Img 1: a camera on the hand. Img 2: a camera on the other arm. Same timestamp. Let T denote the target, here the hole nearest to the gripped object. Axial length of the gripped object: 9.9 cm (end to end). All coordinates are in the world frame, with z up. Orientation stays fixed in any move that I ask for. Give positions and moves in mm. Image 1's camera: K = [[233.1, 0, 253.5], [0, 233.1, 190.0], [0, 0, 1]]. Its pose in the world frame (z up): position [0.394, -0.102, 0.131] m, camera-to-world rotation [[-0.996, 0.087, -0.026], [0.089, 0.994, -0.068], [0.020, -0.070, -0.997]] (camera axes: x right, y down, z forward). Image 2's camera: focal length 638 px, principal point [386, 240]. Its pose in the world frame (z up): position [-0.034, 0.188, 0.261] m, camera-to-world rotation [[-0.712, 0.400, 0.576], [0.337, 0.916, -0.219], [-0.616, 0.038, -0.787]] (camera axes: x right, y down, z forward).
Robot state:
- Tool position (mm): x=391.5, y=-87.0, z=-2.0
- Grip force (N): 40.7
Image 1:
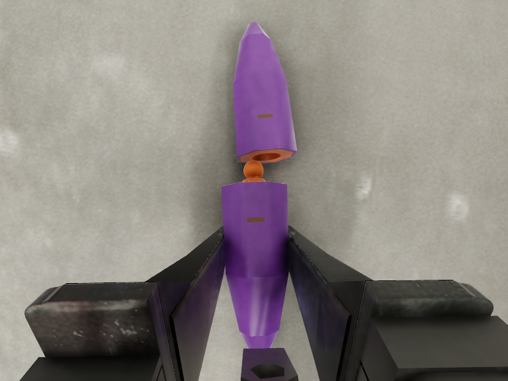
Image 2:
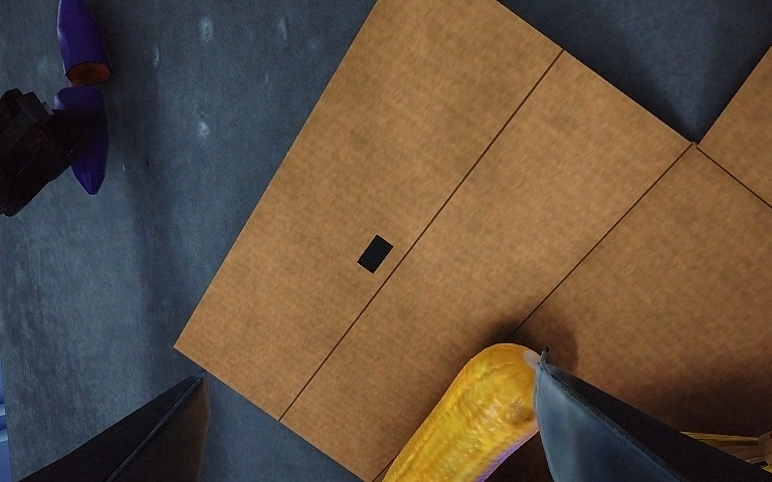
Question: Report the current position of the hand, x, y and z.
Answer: x=391.5, y=-87.0, z=-2.0

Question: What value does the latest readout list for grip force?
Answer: 40.7 N

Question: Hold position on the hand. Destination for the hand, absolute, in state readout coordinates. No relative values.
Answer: x=391.5, y=-87.0, z=-2.0
